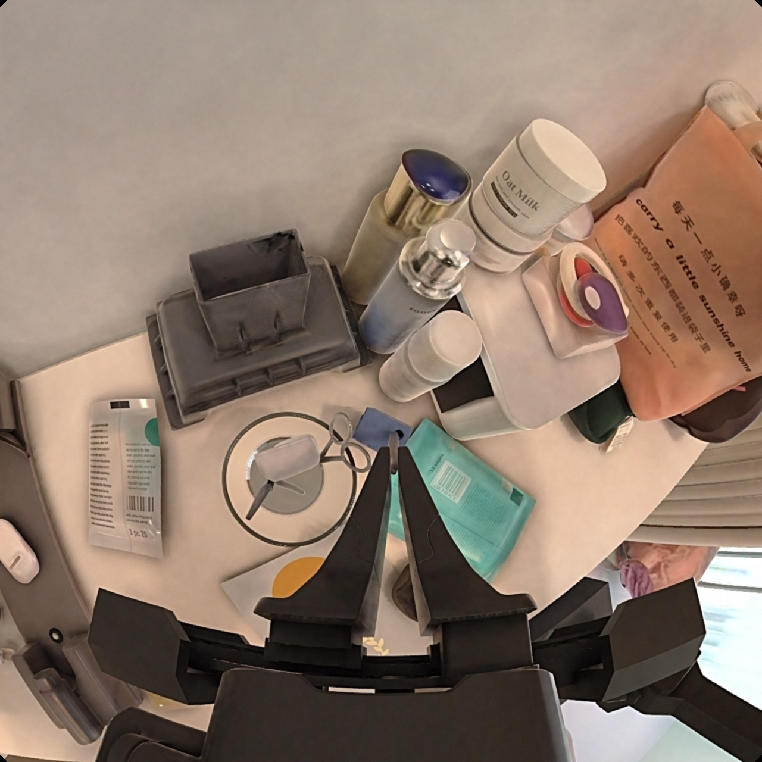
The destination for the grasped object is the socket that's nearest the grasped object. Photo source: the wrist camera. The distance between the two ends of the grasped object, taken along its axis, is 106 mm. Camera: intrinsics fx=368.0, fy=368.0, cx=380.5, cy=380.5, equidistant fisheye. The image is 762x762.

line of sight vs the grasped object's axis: 8°
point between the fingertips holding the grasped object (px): (392, 453)
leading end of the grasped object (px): (393, 434)
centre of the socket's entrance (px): (398, 434)
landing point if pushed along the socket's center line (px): (394, 434)
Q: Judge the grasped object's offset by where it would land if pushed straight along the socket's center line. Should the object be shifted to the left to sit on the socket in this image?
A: No
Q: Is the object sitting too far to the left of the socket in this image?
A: Yes
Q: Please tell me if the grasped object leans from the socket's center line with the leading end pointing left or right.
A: left
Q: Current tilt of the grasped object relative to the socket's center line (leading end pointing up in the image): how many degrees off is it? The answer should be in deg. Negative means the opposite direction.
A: 4
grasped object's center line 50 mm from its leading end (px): (394, 447)
